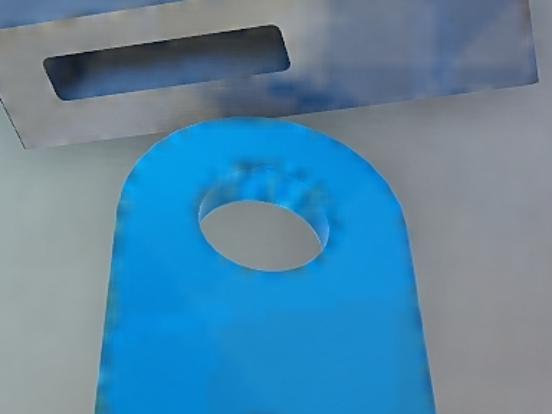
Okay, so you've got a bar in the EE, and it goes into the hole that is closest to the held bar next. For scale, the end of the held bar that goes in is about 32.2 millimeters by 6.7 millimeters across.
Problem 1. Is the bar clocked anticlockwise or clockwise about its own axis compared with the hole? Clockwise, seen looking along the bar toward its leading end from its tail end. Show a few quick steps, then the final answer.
Across its leading end, its midline runs from (206, 127) to (311, 137)
Matched to the hole, that would run from (208, 141) to (311, 122)
So it's rolled about 21° clockwise
Answer: clockwise

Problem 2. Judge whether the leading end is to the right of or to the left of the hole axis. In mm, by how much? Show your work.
Leading end at (259, 132), hole at (164, 64)
Gap along the axis ≈ 8.7 mm
Pushed straight in, it lands at (263, 88)
Its miss has a component of 101.2 px to the right
Scale that way ≈ 7.38 px/mm
Offset = 101.2 / 7.38 = 13.7 mm
Answer: right, 13.7 mm

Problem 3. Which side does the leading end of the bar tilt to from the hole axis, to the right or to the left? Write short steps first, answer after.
Leading end at (259, 132)
30 mm back along its center line: (263, 323)
If it were straight, that would be at (239, 322)
The difference has a component of 23.4 px to the right
At about 9.14 px/mm, that's 23.4 / 9.14 = 2.6 mm
Its tail end leans asin(2.6 / 30) = 5° that way, so its leading end points to the left
Answer: left

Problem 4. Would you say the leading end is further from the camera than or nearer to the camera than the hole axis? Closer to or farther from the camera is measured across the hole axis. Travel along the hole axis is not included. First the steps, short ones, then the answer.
Leading end at (259, 132), hole at (164, 64)
Gap along the axis ≈ 8.7 mm
Pushed straight in, it lands at (263, 88)
Its miss has a component of 8.5 px further from the camera
Scale that way ≈ 5.56 px/mm
Offset = 8.5 / 5.56 = 1.5 mm
Answer: further
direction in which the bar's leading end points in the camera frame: [0.00, -0.62, 0.79]
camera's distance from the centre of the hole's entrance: 15.4 cm
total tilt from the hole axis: 5°
